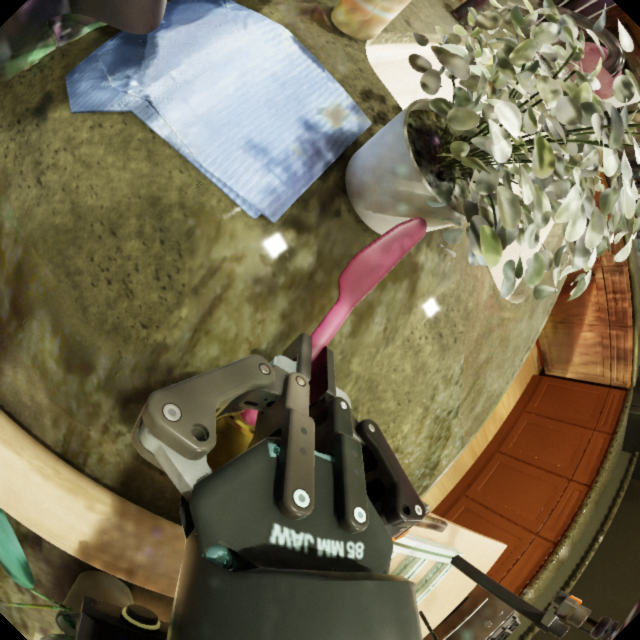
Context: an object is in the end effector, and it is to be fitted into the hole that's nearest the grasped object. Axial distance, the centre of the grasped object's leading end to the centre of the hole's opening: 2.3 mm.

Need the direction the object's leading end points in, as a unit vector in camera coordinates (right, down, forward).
[-0.63, 0.77, -0.02]
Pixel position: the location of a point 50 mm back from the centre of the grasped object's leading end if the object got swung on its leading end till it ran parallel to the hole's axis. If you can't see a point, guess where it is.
[296, 361]
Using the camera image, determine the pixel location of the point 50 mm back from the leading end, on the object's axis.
[296, 362]
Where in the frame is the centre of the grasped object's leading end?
[246, 423]
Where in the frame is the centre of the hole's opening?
[244, 425]
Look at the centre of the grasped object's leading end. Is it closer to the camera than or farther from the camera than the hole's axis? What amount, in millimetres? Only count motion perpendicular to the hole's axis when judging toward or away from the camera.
Unclear from this view: probably between 10.0 mm closer and 4.0 mm farther. I'd look again from closer, or from another side.
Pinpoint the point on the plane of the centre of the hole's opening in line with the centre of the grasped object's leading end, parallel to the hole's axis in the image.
[244, 426]
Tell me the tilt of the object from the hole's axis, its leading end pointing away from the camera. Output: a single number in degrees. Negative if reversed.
+12
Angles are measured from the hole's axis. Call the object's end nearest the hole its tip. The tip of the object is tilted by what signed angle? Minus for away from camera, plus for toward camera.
-12°
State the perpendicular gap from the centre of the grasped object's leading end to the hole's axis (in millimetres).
0.4 mm
